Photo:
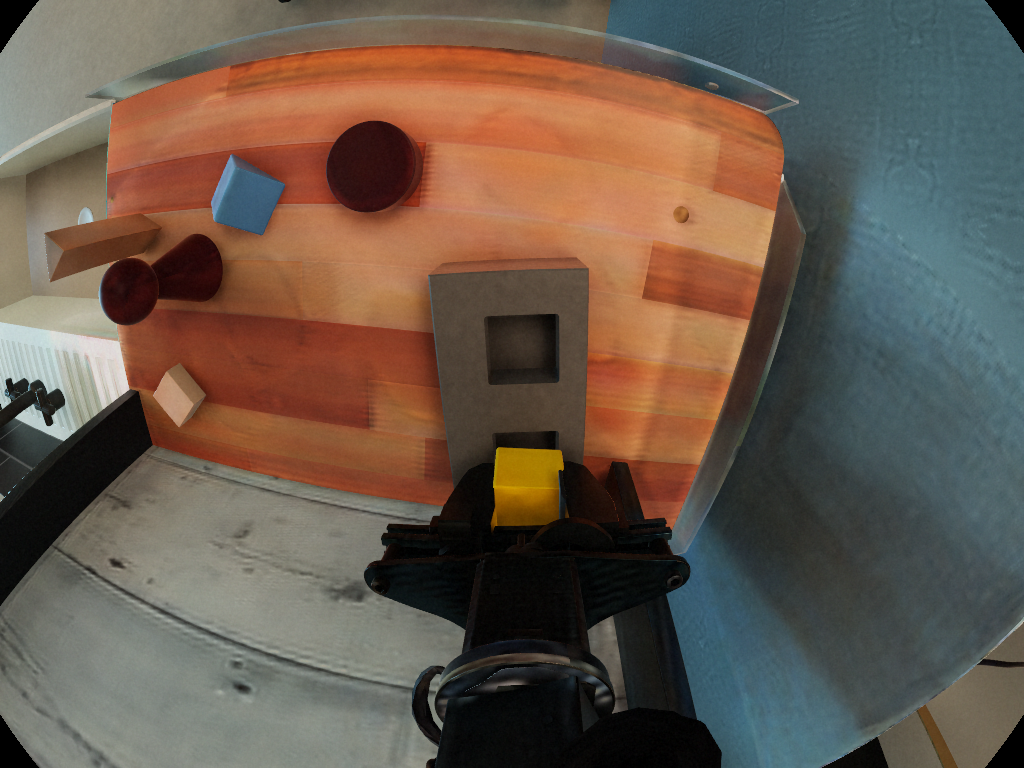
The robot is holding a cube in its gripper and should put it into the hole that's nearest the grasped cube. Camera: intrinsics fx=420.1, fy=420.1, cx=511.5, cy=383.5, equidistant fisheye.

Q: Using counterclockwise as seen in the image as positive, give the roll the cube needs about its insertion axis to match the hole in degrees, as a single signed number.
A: 5

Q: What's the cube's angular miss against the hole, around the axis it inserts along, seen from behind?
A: 5 degrees clockwise

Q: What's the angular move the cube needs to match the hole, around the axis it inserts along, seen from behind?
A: 5 degrees counterclockwise

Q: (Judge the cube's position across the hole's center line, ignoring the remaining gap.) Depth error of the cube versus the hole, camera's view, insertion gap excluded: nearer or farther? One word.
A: farther

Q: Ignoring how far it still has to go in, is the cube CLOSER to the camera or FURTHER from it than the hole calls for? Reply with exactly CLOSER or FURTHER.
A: FURTHER

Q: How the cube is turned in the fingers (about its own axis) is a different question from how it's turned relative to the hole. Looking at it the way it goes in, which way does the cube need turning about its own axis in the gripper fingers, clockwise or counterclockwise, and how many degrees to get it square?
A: 5° counterclockwise
